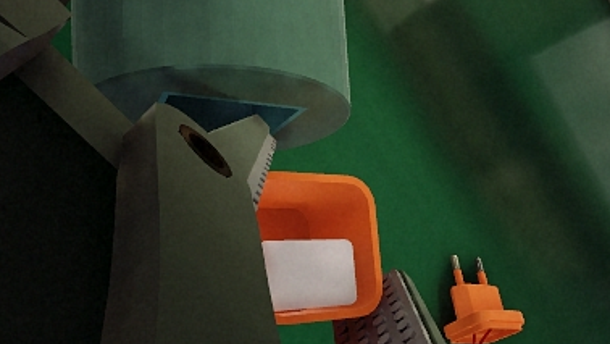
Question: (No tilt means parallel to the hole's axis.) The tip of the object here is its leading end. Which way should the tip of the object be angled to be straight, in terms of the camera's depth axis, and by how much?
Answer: Toward the camera, 2°
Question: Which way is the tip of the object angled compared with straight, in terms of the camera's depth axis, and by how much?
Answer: Away from the camera, 2°
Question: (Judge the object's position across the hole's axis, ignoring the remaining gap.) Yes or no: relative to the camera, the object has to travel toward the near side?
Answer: No
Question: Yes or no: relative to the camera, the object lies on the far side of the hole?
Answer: No
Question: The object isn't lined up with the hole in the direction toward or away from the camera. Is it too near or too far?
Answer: Too near
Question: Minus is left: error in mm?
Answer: 15.3 mm
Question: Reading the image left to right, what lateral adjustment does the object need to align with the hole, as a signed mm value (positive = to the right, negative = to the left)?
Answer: -15.3 mm
